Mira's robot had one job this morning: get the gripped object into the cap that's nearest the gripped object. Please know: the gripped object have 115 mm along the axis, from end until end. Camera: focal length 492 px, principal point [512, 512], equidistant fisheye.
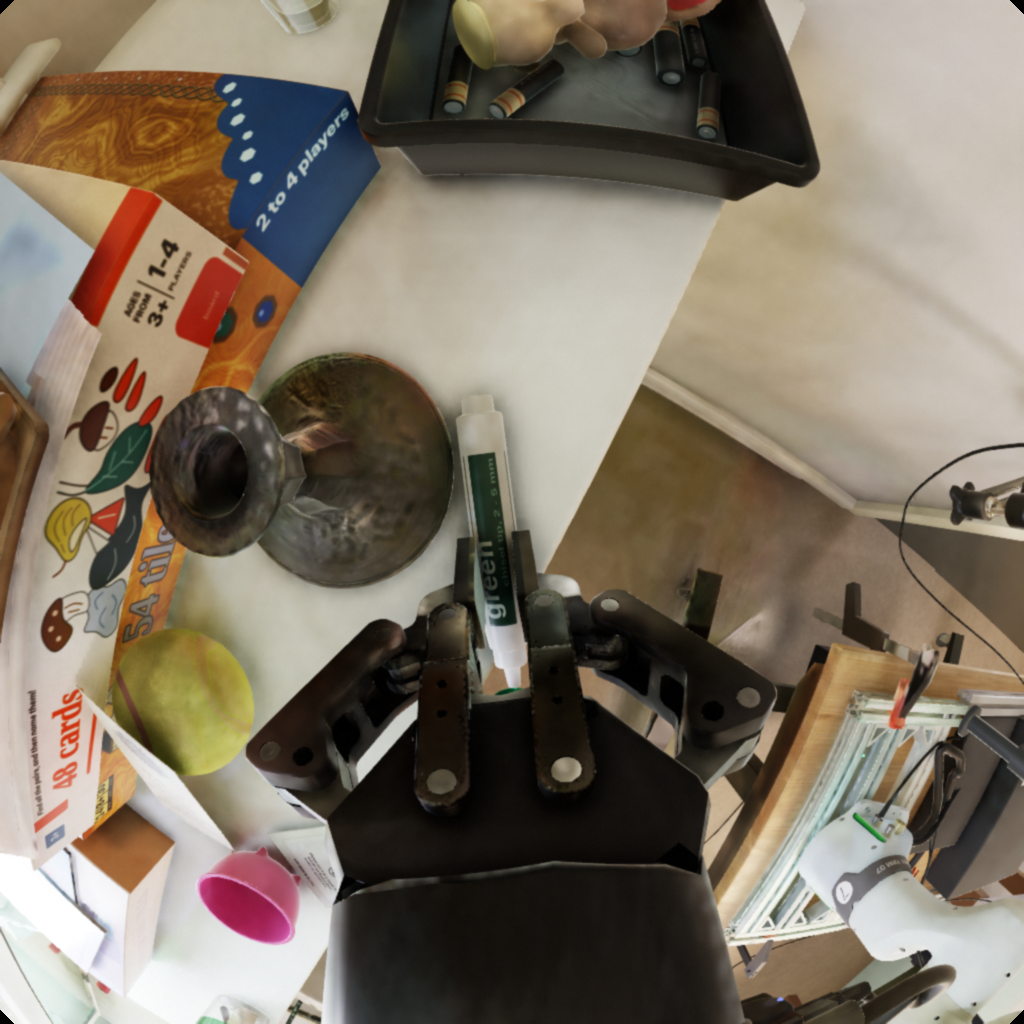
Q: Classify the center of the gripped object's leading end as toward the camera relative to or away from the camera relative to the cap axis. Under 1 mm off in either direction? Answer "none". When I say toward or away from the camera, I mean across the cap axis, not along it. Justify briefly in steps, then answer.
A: Leading end at [515, 689], cap at [511, 695]
Gap along the axis ≈ 1.2 mm
Pushed straight in, it lands at [515, 692]
Its miss has a component of 2.6 px away from the camera
Scale that way ≈ 1.06 px/mm
Offset = 2.6 / 1.06 = 2.5 mm
Final answer: away
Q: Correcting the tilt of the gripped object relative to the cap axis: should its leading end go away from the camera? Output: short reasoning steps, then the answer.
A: Leading end at [515, 689]
50 mm back along its center line: [499, 570]
If it were straight, that would be at [499, 570]
The difference has a component of 0.7 px toward the camera
At about 0.52 px/mm, that's 0.7 / 0.52 = 1.3 mm
Its rear end leans asin(1.3 / 50) = 1° that way, so its leading end points away from the camera
Final answer: no
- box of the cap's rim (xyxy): [494, 688, 527, 702]
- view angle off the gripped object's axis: 63 degrees
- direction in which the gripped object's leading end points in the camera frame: [0.12, 0.99, 0.11]
